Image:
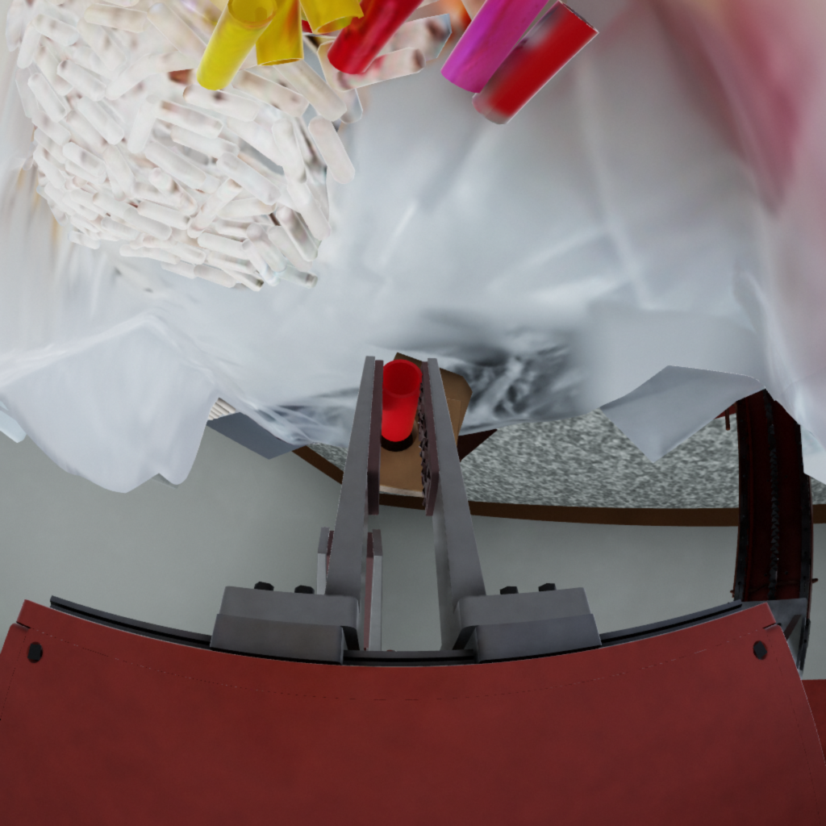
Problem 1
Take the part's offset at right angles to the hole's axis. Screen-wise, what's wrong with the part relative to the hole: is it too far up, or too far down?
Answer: It's too far up on the screen.
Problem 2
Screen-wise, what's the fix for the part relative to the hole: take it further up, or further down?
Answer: Take it further down on the screen.
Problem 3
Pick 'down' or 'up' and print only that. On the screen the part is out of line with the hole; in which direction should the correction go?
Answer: down
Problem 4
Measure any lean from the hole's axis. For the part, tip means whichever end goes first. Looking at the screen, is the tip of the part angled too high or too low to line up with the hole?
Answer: Too low
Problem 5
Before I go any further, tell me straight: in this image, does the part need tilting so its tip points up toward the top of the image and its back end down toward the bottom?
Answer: Yes
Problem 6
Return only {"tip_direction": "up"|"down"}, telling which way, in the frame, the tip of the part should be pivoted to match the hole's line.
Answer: {"tip_direction": "up"}
